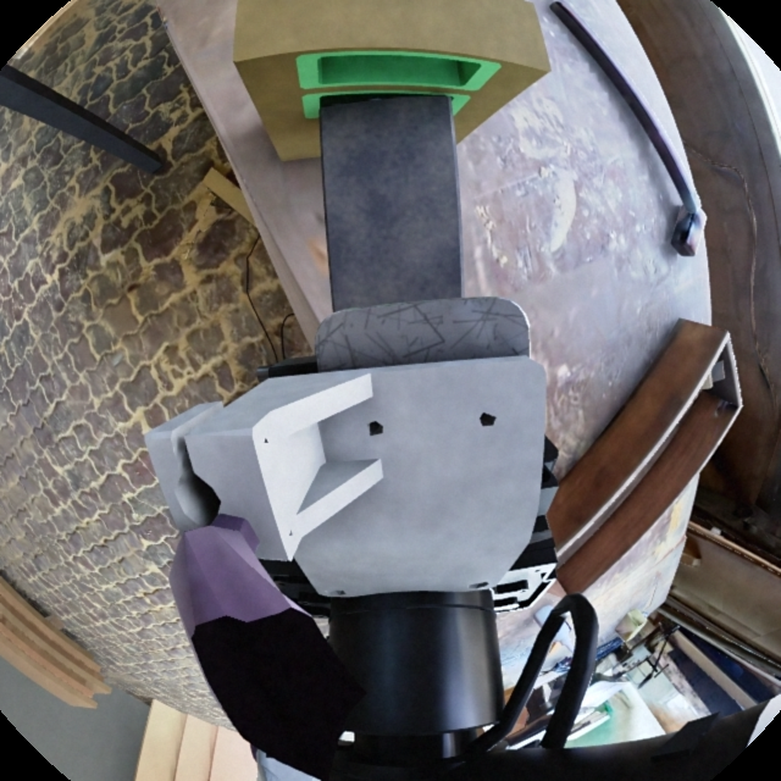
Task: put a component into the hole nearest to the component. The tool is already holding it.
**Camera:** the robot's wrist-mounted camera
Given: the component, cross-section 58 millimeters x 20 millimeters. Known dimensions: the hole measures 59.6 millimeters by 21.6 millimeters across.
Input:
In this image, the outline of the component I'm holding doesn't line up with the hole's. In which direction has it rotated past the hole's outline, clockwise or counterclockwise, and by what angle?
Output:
Counterclockwise, 14°.
